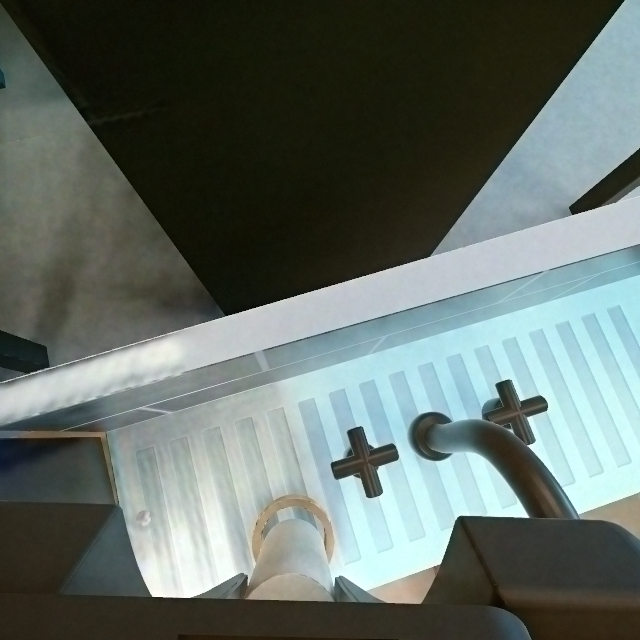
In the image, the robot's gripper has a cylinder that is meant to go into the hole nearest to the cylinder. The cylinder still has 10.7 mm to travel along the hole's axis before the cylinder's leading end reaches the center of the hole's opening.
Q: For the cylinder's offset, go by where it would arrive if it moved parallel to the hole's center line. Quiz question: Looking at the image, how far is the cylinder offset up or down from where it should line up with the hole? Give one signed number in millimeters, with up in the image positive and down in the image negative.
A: -2 mm
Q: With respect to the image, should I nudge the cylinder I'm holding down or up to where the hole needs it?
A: up
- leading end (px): (293, 552)
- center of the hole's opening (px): (293, 542)
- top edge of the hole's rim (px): (293, 506)
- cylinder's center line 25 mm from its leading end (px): (292, 567)
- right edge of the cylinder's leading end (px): (324, 552)
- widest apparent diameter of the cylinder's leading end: 70 px
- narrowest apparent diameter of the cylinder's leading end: 63 px
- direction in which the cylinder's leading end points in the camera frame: [-0.05, 0.27, 0.96]
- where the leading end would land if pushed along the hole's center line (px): (293, 546)
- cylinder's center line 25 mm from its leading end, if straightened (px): (293, 568)
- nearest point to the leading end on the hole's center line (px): (293, 547)
